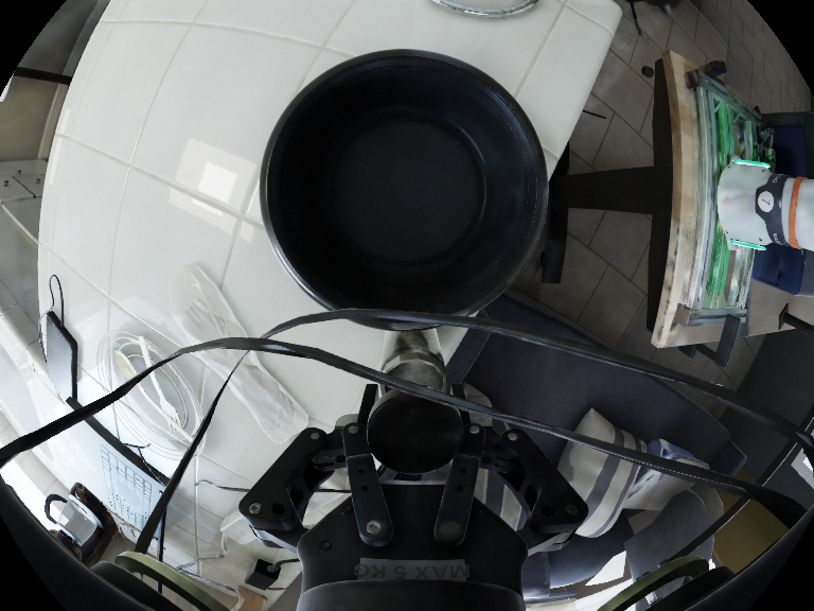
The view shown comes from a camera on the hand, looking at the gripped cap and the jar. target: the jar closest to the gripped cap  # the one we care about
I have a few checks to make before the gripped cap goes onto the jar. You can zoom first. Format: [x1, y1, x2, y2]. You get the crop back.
[320, 330, 500, 510]
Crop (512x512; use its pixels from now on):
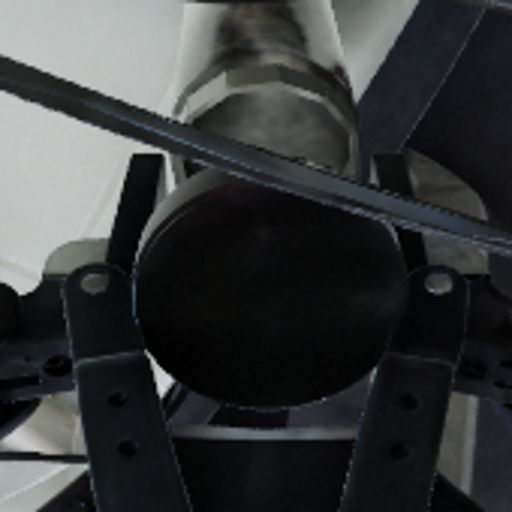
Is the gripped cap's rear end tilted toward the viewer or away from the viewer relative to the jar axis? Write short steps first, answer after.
If it were straight, the gripped cap would be seen about 40° from end-on
It's seen about 30° from end-on
Its rear end leans 40 - 30 = 10° toward the viewer, so its leading end points away from the viewer
Answer: Toward
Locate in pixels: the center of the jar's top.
[266, 165]
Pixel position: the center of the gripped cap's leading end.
[268, 272]
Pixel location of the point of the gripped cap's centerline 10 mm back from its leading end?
[270, 303]
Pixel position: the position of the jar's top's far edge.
[269, 240]
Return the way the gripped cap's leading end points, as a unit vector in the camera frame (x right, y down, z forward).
[0.00, -0.14, 0.99]
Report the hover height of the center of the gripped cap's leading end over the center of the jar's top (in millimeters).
33.3 mm
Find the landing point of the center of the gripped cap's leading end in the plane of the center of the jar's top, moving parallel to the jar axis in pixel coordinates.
[264, 166]
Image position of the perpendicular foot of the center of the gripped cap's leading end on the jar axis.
[271, 272]
